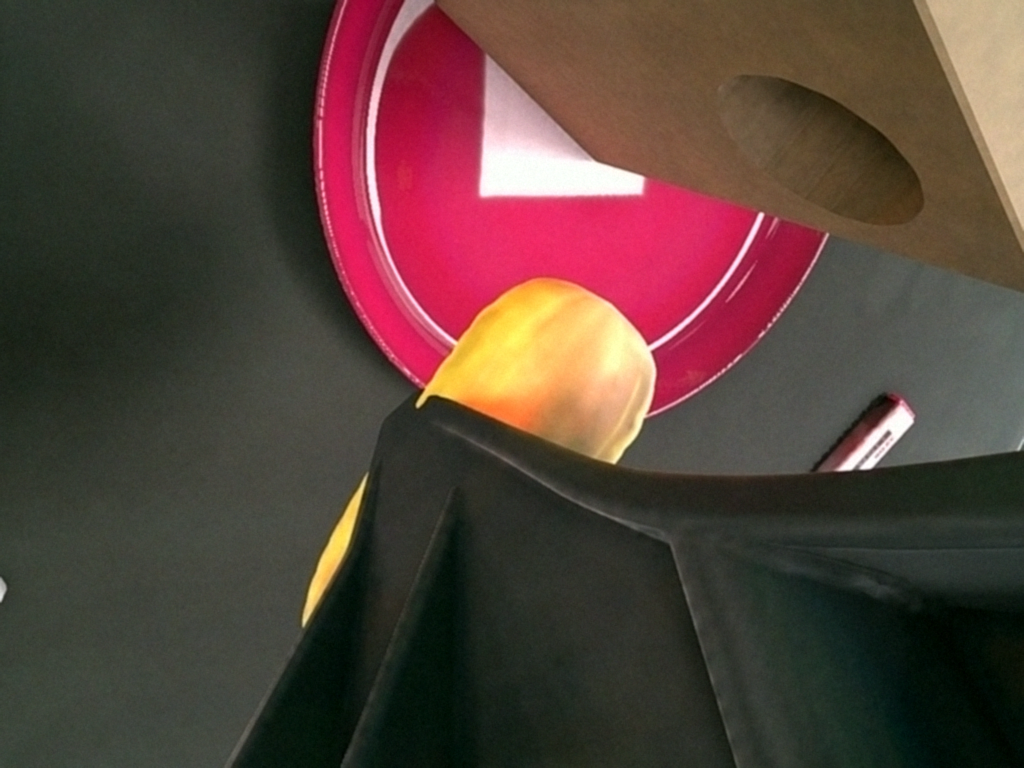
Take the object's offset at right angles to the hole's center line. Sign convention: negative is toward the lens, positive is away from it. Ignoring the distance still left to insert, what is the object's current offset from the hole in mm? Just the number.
-4
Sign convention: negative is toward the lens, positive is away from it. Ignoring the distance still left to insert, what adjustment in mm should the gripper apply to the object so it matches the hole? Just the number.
4
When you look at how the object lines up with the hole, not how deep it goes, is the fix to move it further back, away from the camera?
Yes
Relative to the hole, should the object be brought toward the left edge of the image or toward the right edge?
It should be brought toward the right edge.
